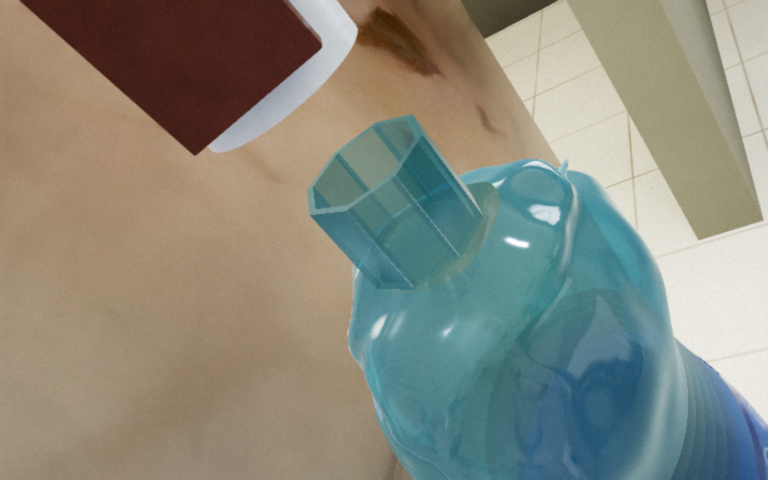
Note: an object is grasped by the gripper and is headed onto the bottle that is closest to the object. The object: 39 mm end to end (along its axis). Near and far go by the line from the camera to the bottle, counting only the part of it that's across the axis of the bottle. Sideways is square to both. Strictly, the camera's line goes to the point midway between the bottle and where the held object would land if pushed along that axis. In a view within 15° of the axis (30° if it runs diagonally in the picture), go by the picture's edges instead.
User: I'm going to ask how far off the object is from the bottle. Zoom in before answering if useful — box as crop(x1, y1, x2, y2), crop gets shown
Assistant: crop(160, 0, 510, 350)
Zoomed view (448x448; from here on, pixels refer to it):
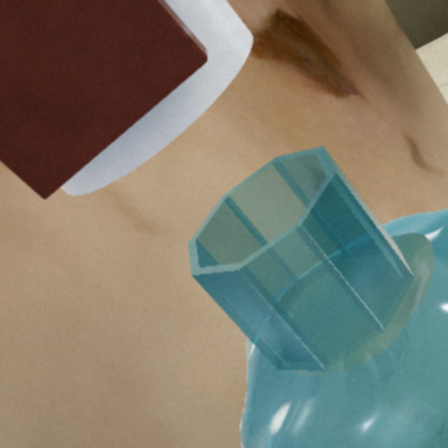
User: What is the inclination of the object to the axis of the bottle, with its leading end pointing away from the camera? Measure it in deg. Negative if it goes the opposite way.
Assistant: -1
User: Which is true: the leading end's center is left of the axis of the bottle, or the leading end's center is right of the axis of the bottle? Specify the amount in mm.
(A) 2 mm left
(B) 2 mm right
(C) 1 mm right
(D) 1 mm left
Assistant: A
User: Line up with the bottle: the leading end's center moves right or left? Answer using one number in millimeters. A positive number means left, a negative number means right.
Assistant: -2
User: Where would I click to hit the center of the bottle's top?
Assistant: x=258, y=209
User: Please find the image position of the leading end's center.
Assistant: x=155, y=110
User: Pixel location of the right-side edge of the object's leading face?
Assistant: x=248, y=30
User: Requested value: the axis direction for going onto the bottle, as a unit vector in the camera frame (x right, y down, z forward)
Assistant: [0.57, 0.66, 0.48]
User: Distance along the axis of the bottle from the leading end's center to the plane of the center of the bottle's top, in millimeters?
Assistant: 19 mm
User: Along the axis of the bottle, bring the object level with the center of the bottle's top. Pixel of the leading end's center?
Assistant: x=245, y=218
